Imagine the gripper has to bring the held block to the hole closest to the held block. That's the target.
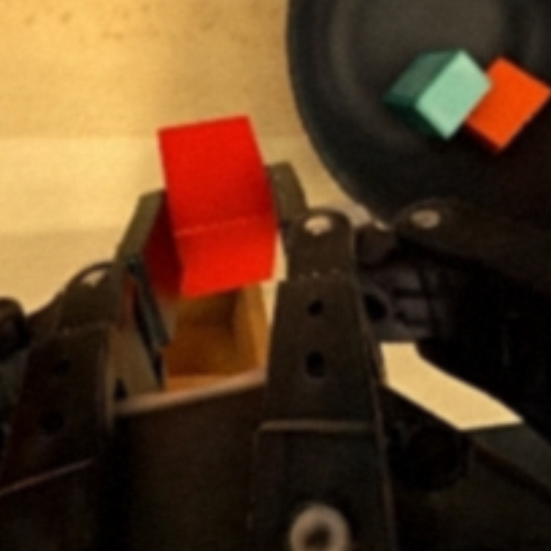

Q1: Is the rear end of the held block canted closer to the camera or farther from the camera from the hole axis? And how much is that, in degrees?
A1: 20° closer
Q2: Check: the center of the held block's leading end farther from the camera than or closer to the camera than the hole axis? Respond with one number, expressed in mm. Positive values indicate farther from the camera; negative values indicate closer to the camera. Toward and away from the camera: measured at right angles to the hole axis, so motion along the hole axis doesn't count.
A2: 10.6
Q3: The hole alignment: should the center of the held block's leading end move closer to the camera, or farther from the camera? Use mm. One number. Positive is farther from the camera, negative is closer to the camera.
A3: -10.6
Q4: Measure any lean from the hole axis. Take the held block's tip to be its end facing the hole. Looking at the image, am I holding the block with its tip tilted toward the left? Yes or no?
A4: No
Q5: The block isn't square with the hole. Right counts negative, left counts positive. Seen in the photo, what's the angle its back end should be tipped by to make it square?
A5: -7°
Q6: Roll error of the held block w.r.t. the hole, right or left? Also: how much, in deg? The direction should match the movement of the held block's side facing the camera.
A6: 6° right
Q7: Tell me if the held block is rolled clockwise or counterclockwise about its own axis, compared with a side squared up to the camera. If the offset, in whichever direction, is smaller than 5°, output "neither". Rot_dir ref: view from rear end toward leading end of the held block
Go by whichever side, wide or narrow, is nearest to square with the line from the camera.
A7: Counterclockwise
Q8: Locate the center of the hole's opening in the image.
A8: [206, 321]
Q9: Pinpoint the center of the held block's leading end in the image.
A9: [217, 236]
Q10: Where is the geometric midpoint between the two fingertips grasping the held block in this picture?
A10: [224, 211]
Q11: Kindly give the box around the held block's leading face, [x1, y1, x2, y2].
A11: [168, 183, 274, 300]
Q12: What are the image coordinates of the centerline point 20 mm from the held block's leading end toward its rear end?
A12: [216, 201]
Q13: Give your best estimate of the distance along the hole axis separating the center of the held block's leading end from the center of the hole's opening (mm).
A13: 26.0
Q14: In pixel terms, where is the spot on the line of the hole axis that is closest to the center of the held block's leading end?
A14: [218, 260]
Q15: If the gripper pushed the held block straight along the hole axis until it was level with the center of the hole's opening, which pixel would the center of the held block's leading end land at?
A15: [206, 295]
